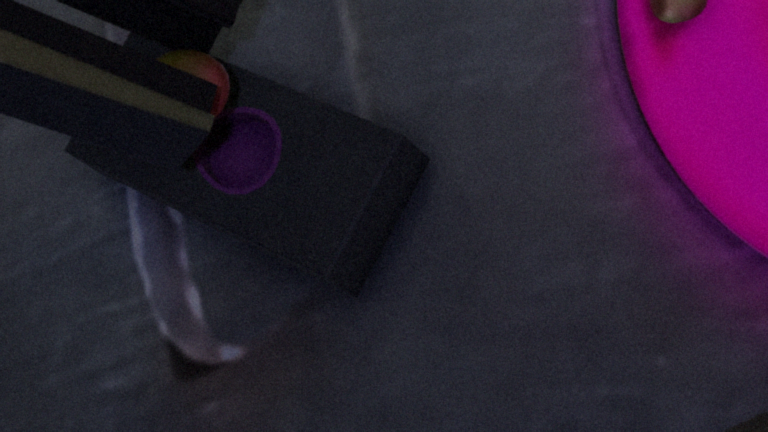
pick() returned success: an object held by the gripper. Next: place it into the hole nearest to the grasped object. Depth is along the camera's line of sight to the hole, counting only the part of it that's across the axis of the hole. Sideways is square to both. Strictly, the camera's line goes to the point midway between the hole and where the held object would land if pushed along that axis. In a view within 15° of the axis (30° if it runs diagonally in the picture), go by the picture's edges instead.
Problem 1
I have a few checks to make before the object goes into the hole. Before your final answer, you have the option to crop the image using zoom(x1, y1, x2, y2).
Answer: zoom(160, 30, 360, 230)
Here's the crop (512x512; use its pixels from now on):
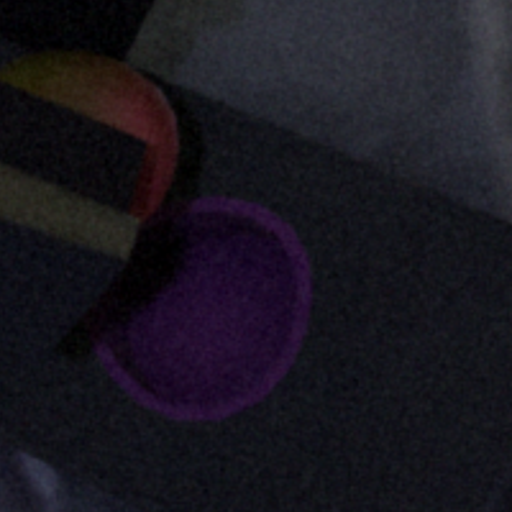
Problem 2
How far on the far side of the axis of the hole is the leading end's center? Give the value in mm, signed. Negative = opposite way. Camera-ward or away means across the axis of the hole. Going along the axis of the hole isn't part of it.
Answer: 3
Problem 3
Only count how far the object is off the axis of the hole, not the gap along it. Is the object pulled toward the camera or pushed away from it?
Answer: pushed
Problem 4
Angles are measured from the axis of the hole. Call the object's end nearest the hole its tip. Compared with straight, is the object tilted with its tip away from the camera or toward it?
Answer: It's tilted with its tip away from the camera.
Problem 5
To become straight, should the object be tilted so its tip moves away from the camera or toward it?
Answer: It should be tilted so its tip moves toward the camera.
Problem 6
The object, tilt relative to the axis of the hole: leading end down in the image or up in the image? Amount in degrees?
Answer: 5 degrees down
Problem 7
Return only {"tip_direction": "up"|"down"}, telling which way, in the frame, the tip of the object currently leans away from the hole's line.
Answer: {"tip_direction": "down"}
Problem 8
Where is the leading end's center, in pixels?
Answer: [79, 157]
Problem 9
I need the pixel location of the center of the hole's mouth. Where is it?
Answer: [193, 307]
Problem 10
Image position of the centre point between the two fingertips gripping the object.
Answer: [109, 103]
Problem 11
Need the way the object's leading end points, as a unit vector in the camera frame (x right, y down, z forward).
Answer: [0.26, 0.33, 0.91]
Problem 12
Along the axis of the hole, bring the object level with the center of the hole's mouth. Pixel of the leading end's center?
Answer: [201, 250]
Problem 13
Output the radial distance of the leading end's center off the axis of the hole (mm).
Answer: 6
